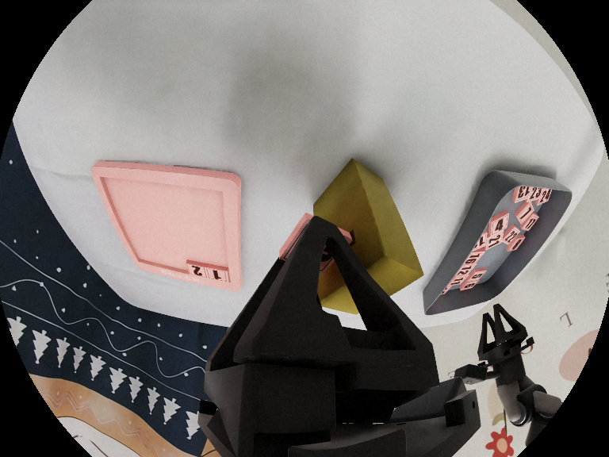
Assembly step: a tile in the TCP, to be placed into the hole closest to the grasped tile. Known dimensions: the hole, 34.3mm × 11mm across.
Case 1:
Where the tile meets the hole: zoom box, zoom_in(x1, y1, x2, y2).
zoom_in(260, 220, 390, 350)
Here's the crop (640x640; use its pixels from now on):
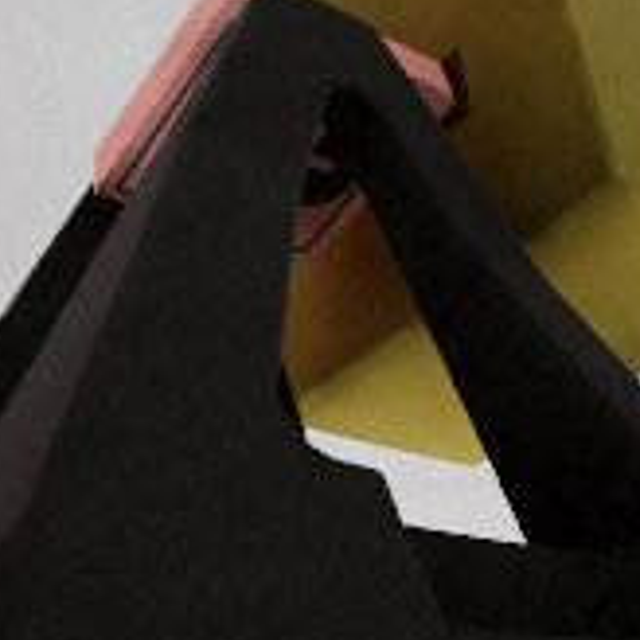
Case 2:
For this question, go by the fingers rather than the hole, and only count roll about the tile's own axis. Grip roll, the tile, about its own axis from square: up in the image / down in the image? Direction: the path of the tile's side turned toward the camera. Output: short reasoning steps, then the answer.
Across its leading end, its midline runs from (304, 248) to (450, 81)
Square in the fingers, that would run from (301, 231) to (456, 98)
So it's rolled about 11° up in the image
Answer: up
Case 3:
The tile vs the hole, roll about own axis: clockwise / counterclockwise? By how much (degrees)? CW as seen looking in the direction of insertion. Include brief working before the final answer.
Across its leading end, its midline runs from (304, 248) to (450, 81)
Matched to the hole, that would run from (301, 231) to (456, 98)
So it's rolled about 11° counterclockwise
Answer: counterclockwise, 11 deg
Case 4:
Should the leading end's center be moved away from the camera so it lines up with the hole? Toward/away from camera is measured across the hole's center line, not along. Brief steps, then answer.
Leading end at (374, 170), hole at (375, 157)
Gap along the axis ≈ 3.1 mm
Pushed straight in, it lands at (393, 178)
Its miss has a component of 24.8 px toward the camera
Scale that way ≈ 4.29 px/mm
Offset = 24.8 / 4.29 = 5.8 mm
Answer: yes
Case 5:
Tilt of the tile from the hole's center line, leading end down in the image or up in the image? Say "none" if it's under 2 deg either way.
none
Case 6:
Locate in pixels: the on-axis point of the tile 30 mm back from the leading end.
(154, 82)
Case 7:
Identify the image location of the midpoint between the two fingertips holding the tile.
(235, 92)
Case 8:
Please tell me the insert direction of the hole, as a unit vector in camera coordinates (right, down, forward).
[0.85, 0.38, 0.36]
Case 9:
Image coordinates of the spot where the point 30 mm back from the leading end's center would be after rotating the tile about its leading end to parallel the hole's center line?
(154, 78)
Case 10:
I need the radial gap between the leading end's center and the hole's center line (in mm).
6.0 mm
